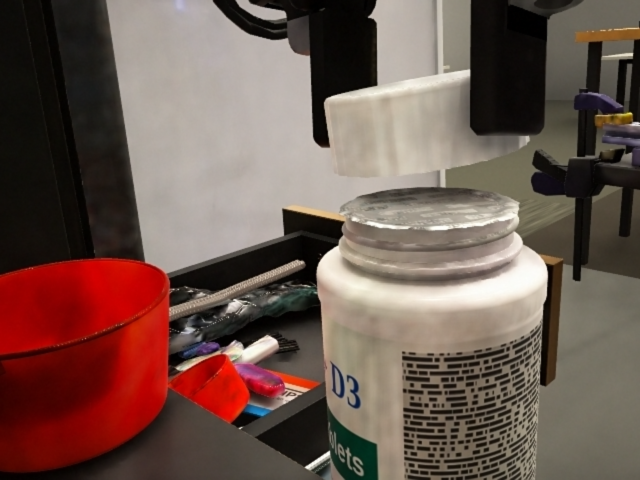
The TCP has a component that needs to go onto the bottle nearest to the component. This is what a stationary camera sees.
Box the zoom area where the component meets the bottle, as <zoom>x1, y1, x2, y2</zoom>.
<zoom>240, 20, 580, 360</zoom>
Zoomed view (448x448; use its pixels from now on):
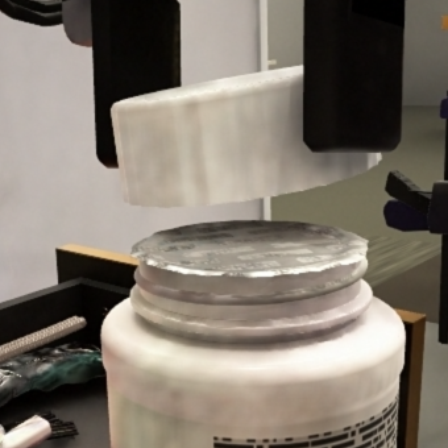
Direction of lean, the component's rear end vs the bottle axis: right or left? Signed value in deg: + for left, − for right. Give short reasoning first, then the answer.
Lower end at [248, 178]
10 mm back along its center line: [241, 128]
If it were straight, that would be at [247, 128]
The difference has a component of 6.2 px left
At about 5.1 px/mm, that's 6.2 / 5.1 = 1.2 mm
Its rear end leans asin(1.2 / 10) = 7° that way, so its lower end points right
Answer: +7
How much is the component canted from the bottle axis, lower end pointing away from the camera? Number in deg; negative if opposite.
-1
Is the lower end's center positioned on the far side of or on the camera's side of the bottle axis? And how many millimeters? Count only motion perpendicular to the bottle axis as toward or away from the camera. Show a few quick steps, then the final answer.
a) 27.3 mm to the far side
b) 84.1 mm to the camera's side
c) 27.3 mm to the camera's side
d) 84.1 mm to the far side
Lower end at [248, 178], bottle at [248, 241]
Gap along the axis ≈ 6.4 mm
Pushed straight on, it lands at [248, 209]
Its miss has a component of 32.2 px away from the camera
Scale that way ≈ 1.18 px/mm
Offset = 32.2 / 1.18 = 27.3 mm
Answer: a
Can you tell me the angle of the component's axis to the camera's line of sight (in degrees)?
81 degrees
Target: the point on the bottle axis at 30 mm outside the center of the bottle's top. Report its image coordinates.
[246, 63]
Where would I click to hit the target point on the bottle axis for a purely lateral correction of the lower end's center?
[247, 205]
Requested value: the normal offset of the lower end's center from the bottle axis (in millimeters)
27.3 mm
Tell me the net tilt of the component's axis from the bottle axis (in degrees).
7 degrees
